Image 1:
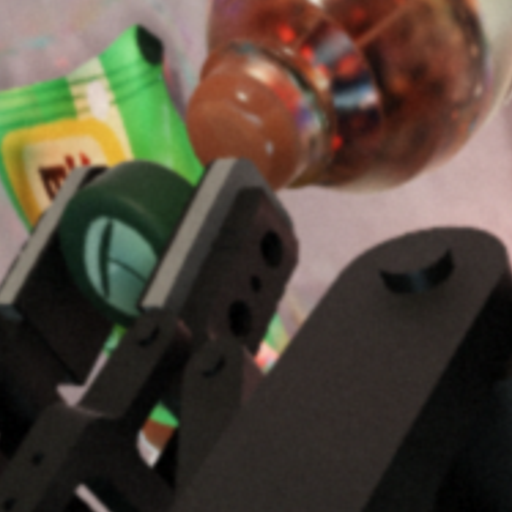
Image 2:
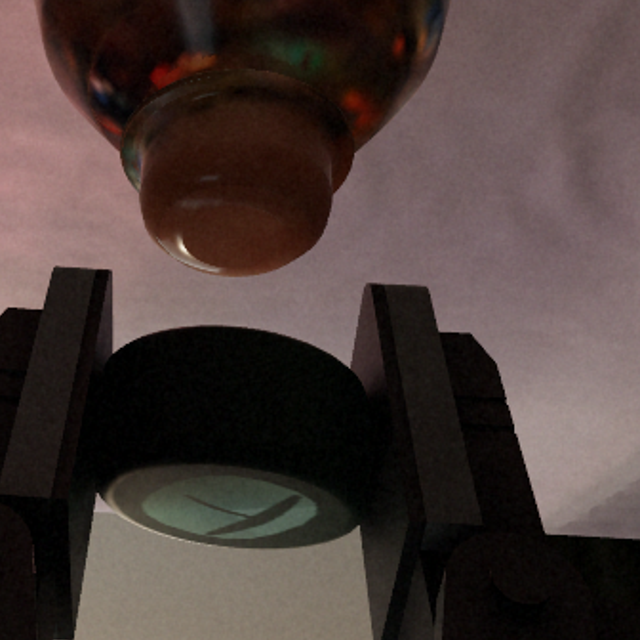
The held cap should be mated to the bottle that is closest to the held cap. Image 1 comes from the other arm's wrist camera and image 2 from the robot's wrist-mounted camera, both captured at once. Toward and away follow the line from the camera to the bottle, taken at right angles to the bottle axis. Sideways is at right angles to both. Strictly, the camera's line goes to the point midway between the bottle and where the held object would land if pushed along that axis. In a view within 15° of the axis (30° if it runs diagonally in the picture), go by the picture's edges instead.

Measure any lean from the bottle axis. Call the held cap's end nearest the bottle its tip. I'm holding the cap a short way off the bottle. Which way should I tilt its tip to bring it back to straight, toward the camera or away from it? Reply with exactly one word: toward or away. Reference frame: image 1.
toward
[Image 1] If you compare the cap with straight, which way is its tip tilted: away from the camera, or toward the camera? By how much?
Away from the camera, 4 degrees
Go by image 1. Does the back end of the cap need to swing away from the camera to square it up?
Yes
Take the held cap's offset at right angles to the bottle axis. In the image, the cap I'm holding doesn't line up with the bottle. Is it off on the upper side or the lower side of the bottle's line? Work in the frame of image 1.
lower
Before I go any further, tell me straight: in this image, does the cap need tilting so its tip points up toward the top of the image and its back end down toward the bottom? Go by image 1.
Yes
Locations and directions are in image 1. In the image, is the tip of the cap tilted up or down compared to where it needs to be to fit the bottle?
down
